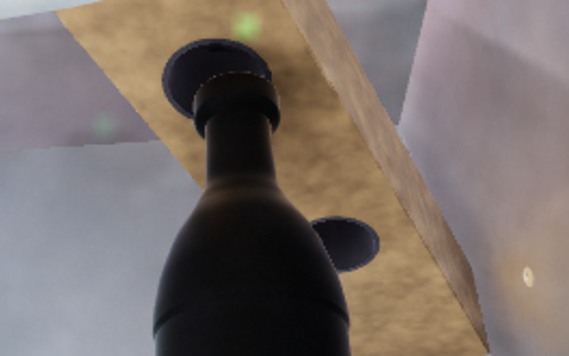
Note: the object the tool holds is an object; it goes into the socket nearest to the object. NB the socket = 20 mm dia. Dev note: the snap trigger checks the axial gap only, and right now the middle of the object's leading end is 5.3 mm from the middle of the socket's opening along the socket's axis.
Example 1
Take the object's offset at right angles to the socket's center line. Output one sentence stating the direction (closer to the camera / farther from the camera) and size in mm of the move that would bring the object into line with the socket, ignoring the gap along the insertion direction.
Move it 1.2 mm farther from the camera.
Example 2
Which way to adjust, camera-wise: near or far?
Far.
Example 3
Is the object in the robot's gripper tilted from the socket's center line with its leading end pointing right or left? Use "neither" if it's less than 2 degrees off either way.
left
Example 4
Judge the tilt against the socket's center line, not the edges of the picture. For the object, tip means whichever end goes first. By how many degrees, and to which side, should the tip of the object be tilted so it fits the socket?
5° to the right
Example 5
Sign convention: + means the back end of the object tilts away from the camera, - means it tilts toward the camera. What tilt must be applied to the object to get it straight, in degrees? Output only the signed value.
-9
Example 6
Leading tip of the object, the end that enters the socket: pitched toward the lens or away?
Toward the lens
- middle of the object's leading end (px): [235, 97]
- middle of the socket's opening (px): [216, 84]
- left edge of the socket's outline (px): [168, 80]
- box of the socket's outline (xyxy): [168, 43, 265, 121]
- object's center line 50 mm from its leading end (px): [250, 333]
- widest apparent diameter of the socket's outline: 97 px
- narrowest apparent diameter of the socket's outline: 77 px
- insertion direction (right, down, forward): [0.07, -0.73, 0.68]
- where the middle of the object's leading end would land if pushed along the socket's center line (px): [236, 80]
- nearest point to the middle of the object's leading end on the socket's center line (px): [215, 101]
